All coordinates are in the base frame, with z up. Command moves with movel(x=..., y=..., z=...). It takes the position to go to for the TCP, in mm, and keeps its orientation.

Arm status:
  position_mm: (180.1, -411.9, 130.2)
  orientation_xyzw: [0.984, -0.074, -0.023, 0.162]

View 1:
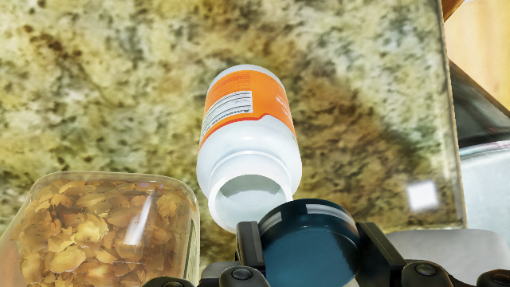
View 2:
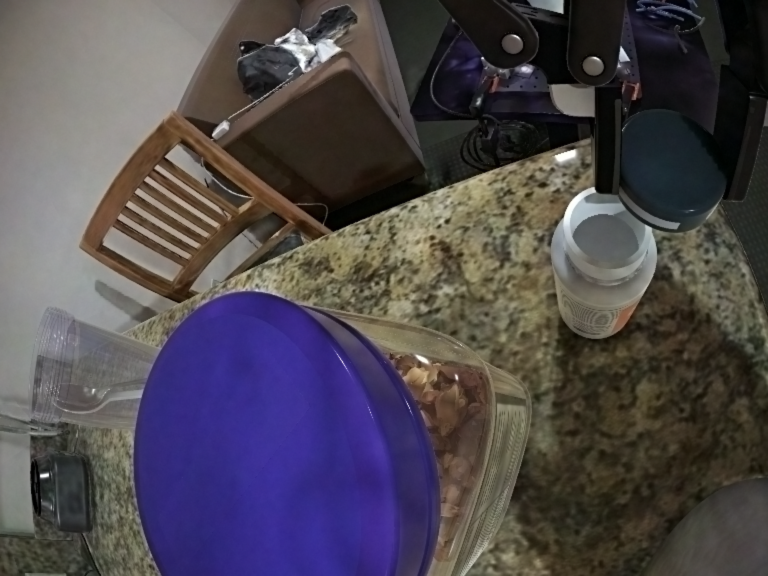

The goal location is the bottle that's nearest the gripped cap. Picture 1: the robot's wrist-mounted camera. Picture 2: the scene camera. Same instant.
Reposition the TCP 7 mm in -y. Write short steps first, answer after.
Now at (180.1, -411.9, 130.2)
Move by (0.0, -7.0, 0.0)
x: 180.1 + 0.0 = 180.1
y: -411.9 - 7.0 = -418.9
z: 130.2 + 0.0 = 130.2
Final answer: movel(x=180.1, y=-418.9, z=130.2)

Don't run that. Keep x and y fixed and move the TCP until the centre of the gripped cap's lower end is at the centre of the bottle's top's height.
movel(x=180.1, y=-411.9, z=104.9)
